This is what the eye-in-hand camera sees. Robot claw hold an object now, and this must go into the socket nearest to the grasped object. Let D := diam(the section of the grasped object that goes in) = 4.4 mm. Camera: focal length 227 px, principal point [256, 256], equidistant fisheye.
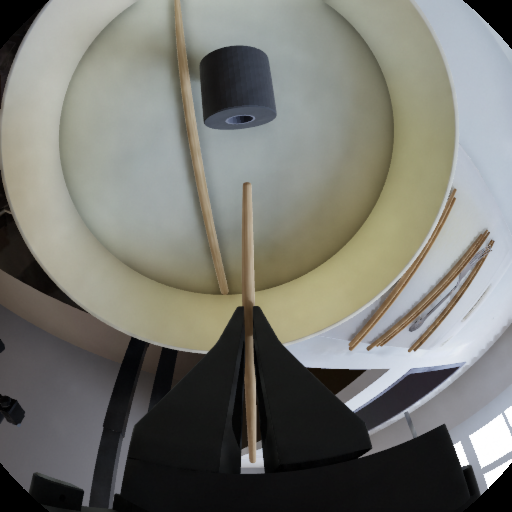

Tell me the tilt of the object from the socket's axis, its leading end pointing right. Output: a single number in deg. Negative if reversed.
6
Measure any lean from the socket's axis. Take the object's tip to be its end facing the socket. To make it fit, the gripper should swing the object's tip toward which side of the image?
Left
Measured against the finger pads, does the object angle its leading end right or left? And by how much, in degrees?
0 deg
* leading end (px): [247, 182]
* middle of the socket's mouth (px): [240, 119]
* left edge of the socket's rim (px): [227, 121]
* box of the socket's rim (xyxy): [227, 115, 253, 123]
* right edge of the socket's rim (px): [253, 118]
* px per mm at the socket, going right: 2.5
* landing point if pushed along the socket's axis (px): [240, 121]
